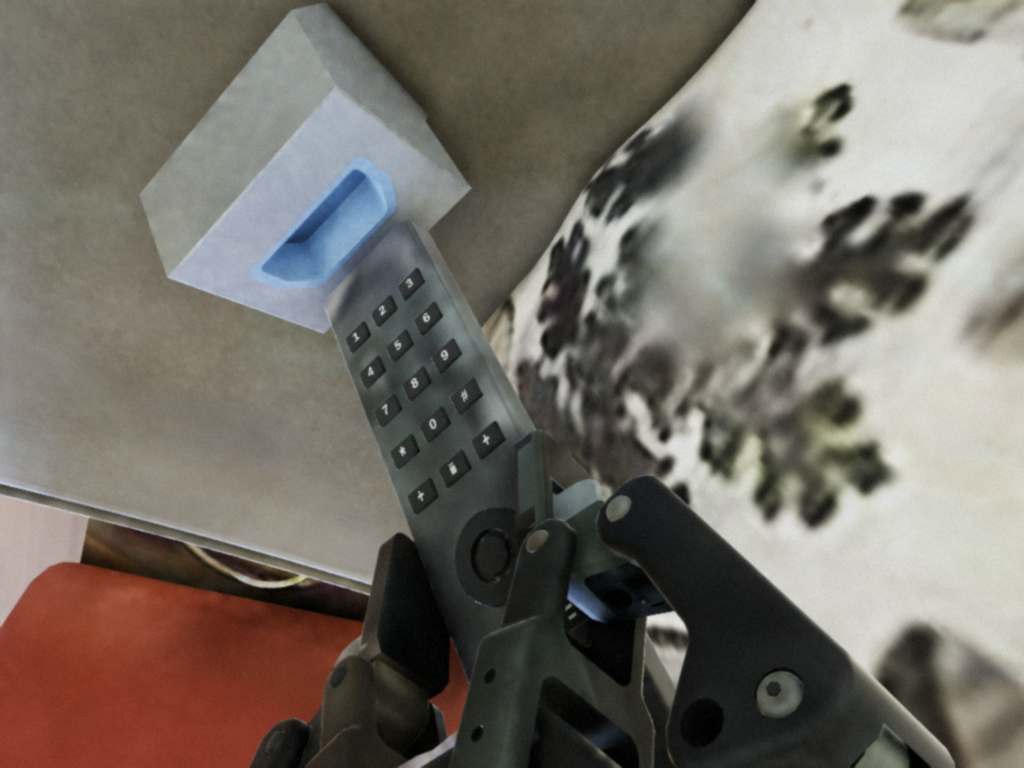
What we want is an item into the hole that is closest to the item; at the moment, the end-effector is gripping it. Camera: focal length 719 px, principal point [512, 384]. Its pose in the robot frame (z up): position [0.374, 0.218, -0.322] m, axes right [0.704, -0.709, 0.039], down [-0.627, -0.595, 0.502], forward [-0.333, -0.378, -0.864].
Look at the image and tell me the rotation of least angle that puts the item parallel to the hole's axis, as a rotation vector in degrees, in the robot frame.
[5, 0, 0]
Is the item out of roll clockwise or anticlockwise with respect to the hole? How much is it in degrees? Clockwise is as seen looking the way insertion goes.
anticlockwise, 1°
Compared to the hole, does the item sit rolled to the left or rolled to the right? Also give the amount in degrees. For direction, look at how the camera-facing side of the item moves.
left, 1°
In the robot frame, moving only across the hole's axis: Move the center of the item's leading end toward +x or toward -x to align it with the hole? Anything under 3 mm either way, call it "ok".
ok
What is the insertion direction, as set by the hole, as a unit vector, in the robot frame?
[0.00, 0.60, -0.80]
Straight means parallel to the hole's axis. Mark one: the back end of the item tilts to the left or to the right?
left
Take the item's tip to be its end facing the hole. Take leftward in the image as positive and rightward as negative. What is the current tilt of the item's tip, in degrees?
-2°
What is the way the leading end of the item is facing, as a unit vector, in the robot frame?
[-0.01, 0.52, -0.85]
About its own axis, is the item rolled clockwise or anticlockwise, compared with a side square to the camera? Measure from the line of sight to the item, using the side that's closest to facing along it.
anticlockwise
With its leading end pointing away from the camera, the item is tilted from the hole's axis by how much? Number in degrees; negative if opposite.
5
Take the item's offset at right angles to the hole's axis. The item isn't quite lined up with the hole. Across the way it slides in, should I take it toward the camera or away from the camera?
toward
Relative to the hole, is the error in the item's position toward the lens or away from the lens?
Away from the lens
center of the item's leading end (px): [383, 272]
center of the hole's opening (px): [331, 233]
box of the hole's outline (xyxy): [261, 169, 387, 281]
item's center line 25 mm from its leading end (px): [407, 322]
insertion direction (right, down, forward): [-0.46, -0.76, 0.47]
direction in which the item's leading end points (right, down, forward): [-0.41, -0.73, 0.54]
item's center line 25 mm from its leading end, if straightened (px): [411, 324]
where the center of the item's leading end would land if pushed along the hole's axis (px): [376, 260]
